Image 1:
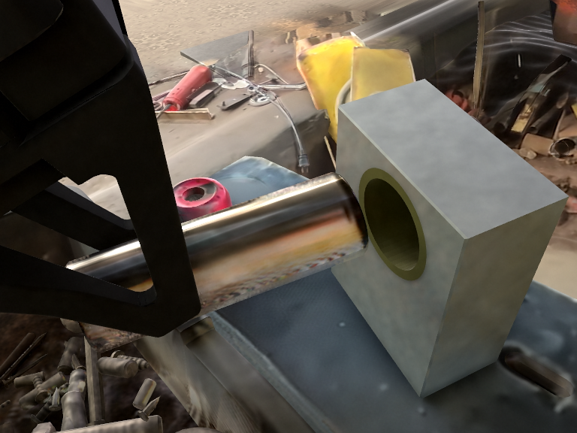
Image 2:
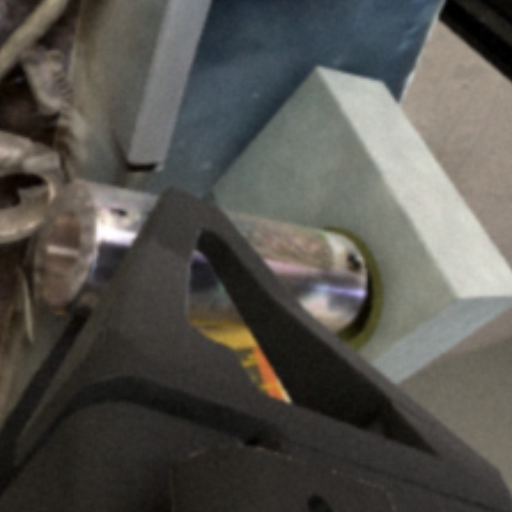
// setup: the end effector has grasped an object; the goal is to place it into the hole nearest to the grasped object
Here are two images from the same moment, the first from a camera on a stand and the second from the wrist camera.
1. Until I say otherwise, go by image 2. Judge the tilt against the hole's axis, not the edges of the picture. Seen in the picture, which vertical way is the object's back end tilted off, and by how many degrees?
Up, 5.7°

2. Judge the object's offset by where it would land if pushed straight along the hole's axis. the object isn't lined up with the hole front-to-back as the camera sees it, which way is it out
forward, toward the camera

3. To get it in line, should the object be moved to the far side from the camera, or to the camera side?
To the far side from the camera, 8.3 mm.

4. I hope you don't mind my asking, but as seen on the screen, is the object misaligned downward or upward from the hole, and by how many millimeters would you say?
Upward, 2.0 mm

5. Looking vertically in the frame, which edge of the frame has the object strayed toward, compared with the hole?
The top edge
